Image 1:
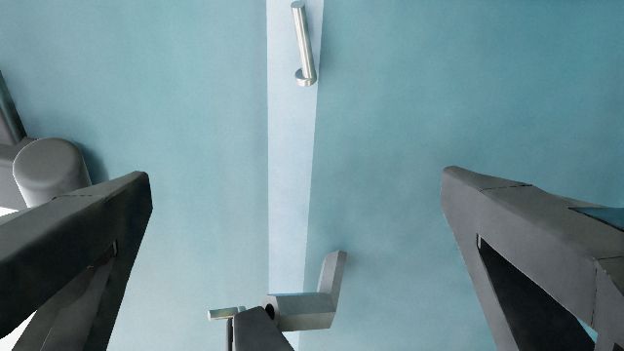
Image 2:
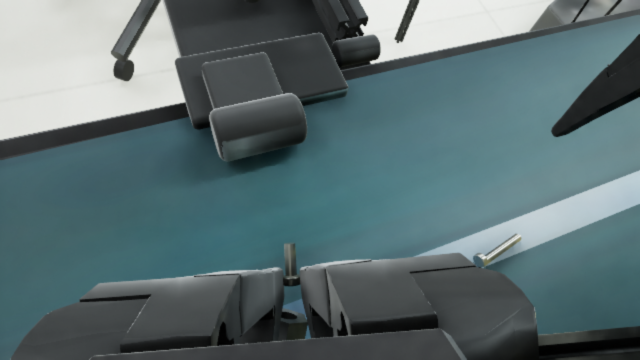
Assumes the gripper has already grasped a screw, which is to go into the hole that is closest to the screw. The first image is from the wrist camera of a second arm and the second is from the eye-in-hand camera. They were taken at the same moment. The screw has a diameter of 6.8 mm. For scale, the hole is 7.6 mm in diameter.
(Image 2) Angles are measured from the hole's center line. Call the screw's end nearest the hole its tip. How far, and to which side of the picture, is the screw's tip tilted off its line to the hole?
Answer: 14.4° to the right
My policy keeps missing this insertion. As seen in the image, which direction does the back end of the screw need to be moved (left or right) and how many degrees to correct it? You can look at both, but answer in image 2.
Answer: Right, 14.4 degrees
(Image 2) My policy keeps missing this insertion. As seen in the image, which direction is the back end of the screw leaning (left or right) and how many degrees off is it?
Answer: Left, 14.4 degrees
